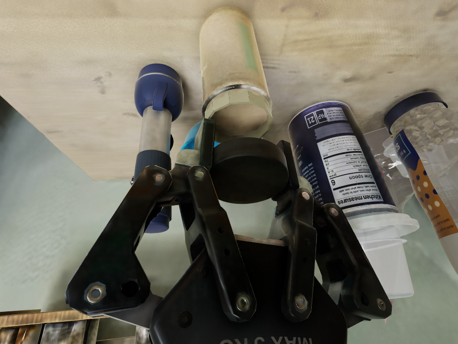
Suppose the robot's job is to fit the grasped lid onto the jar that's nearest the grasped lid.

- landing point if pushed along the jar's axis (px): [240, 131]
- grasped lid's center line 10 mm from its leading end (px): [245, 179]
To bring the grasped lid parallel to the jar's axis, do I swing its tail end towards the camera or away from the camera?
away
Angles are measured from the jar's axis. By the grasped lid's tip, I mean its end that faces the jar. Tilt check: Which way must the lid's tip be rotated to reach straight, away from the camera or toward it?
The tip must be rotated 10° toward the camera.
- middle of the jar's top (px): [238, 126]
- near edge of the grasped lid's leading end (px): [241, 136]
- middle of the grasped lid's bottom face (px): [244, 166]
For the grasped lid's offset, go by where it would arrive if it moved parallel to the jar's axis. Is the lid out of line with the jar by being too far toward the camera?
No
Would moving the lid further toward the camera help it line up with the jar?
Yes
